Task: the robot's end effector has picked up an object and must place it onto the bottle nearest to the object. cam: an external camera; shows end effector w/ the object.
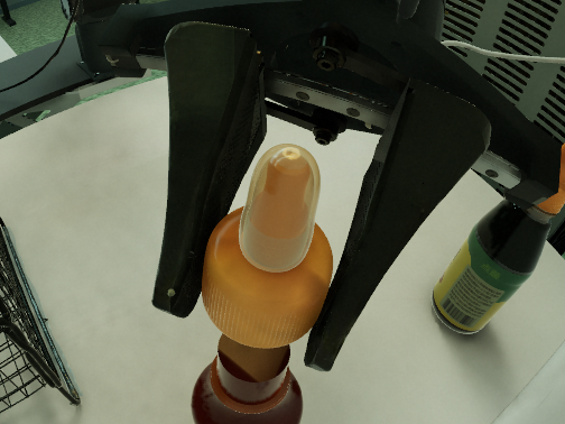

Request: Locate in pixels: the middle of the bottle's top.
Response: [254, 349]
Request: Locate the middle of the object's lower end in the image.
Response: [262, 291]
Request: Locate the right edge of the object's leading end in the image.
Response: [321, 302]
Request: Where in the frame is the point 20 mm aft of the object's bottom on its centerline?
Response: [271, 251]
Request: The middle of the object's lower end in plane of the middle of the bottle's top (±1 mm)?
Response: no
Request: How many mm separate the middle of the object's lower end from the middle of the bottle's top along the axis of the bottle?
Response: 32.5 mm
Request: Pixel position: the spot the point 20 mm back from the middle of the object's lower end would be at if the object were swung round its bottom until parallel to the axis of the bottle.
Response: [269, 240]
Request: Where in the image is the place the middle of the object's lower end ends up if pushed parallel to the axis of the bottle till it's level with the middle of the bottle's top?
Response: [254, 349]
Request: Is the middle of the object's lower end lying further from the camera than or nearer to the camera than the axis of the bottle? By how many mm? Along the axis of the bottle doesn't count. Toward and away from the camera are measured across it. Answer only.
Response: nearer, 0.1 mm
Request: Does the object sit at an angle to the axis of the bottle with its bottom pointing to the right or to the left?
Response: left
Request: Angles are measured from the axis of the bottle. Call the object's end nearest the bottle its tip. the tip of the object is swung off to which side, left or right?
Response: left
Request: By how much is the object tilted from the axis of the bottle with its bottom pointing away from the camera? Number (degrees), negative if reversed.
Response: 9.2
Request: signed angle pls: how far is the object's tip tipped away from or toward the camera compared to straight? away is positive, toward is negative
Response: +9.2°
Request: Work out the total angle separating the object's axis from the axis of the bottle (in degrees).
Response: 9.5 degrees
